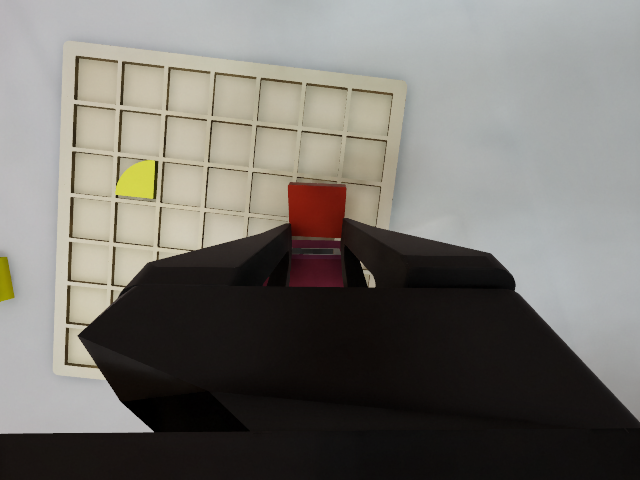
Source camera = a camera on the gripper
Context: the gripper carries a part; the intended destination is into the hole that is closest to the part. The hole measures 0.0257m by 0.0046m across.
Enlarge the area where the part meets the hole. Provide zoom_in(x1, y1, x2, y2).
zoom_in(260, 150, 380, 270)
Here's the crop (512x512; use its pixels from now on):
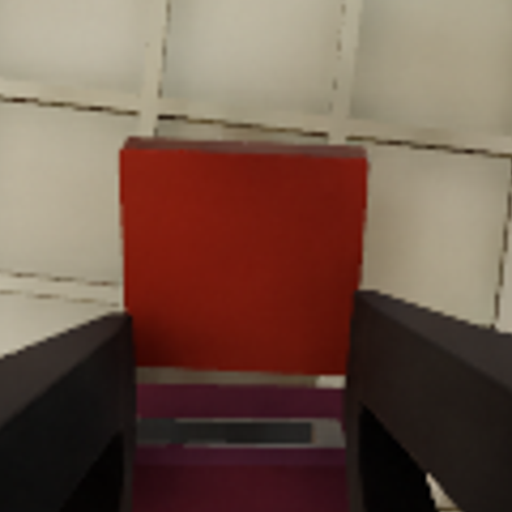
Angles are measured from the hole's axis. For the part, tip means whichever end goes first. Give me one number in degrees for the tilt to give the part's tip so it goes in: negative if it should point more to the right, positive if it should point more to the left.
+3°
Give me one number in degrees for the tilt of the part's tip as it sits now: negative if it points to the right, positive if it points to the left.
-3°
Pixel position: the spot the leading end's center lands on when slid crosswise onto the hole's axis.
[210, 361]
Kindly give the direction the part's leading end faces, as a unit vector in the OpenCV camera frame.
[-0.02, 0.86, 0.51]
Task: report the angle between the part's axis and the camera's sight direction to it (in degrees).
60
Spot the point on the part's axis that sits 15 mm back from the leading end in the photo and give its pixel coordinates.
[242, 238]
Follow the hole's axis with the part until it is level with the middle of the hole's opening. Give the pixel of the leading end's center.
[234, 434]
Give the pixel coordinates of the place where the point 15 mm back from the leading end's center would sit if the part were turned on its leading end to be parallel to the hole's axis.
[251, 239]
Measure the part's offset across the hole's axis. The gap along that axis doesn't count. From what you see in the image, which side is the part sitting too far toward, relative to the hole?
The right
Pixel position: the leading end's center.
[240, 363]
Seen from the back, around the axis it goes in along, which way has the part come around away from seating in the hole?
Clockwise
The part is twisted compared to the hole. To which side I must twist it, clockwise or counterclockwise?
Counterclockwise
